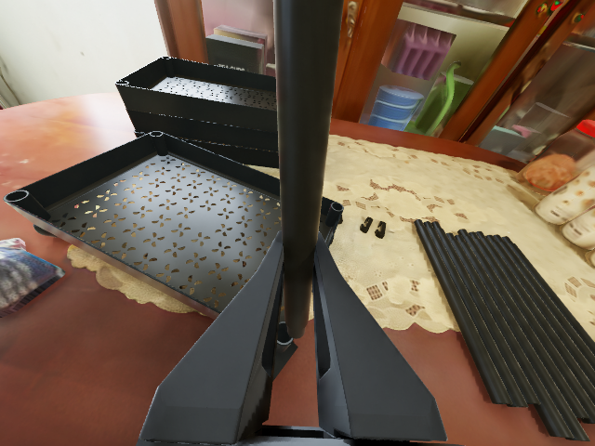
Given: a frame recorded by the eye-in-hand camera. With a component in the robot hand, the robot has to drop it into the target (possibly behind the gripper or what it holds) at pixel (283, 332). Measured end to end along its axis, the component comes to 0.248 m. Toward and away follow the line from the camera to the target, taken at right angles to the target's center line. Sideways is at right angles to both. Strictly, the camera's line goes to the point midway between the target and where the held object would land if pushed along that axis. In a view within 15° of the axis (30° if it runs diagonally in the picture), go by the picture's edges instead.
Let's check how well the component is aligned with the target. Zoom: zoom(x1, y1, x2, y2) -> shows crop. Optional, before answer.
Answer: zoom(240, 280, 340, 380)
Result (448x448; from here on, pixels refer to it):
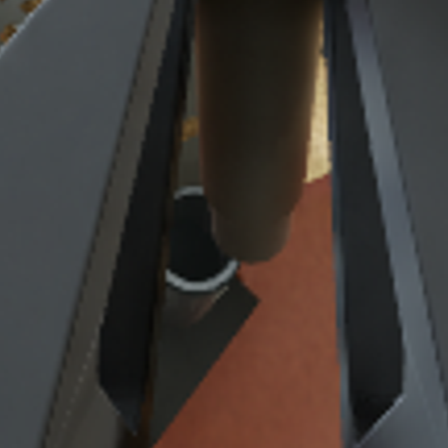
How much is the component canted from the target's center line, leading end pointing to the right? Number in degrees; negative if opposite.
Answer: 12
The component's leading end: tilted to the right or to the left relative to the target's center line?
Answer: Right
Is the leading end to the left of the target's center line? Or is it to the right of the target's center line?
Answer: Right
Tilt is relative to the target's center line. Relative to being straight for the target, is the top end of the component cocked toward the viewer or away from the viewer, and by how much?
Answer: Away from the viewer, 5°
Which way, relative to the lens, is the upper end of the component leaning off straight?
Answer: Away from the lens
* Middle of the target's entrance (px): (196, 236)
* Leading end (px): (251, 223)
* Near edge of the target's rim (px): (177, 274)
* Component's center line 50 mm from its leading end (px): (257, 54)
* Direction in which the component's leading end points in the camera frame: [-0.02, 0.78, 0.63]
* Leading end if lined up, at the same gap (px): (206, 214)
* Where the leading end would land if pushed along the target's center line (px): (239, 244)
